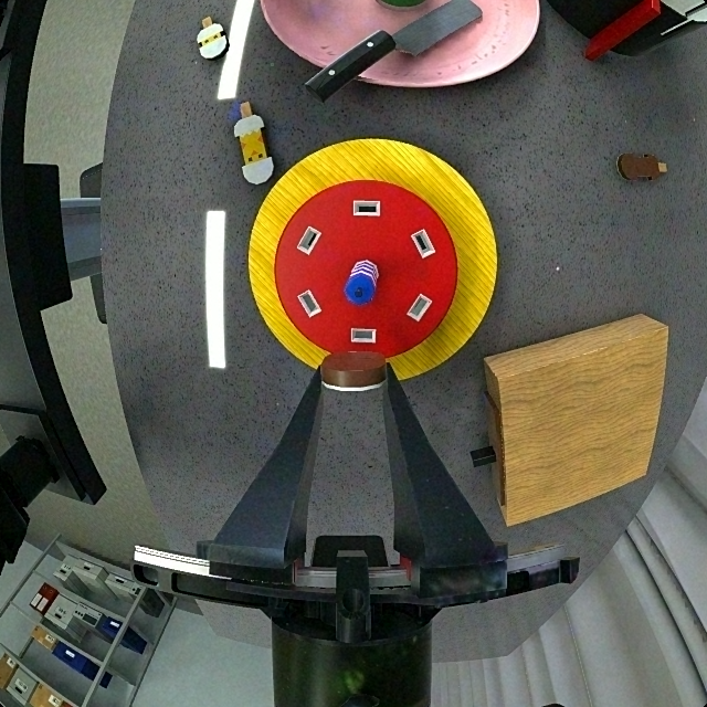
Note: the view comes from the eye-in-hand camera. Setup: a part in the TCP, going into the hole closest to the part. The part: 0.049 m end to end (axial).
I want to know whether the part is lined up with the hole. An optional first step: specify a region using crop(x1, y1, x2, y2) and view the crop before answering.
crop(300, 270, 420, 390)
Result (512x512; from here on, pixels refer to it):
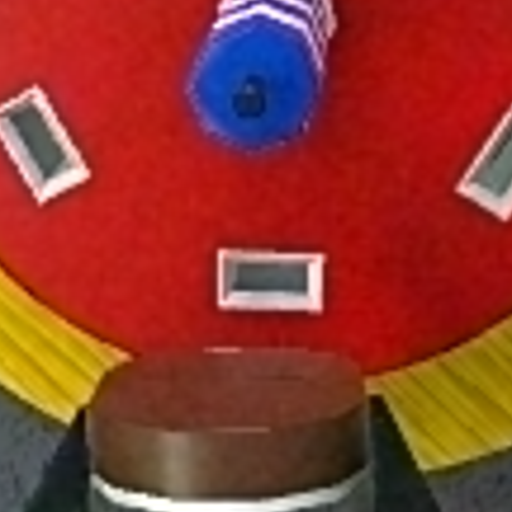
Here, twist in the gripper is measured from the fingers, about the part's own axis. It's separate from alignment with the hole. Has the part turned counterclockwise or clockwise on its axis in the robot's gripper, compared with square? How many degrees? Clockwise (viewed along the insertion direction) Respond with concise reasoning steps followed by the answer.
Across its leading end, its midline runs from [208, 354] to [276, 353]
Square in the fingers, that would run from [208, 353] to [276, 355]
So it's rolled about 3° counterclockwise
Answer: counterclockwise, 3°
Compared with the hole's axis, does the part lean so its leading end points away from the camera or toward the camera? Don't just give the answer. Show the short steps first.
Leading end at [242, 354]
30 mm back along its center line: [231, 418]
If it were straight, that would be at [223, 461]
The difference has a component of 42.6 px toward the camera
At about 9.15 px/mm, that's 42.6 / 9.15 = 4.7 mm
Its tail end leans asin(4.7 / 30) = 9° that way, so its leading end points away from the camera
Answer: away
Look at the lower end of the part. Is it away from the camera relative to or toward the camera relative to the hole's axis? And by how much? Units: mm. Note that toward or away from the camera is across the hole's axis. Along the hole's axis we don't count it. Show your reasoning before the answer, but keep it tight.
Leading end at [242, 354], hole at [270, 281]
Gap along the axis ≈ 26.6 mm
Pushed straight in, it lands at [254, 284]
Its miss has a component of 5.7 px away from the camera
Scale that way ≈ 6.99 px/mm
Offset = 5.7 / 6.99 = 0.8 mm
Answer: away, 0.8 mm
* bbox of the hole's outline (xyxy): [225, 258, 315, 303]
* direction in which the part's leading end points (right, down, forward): [0.04, -0.21, 0.98]
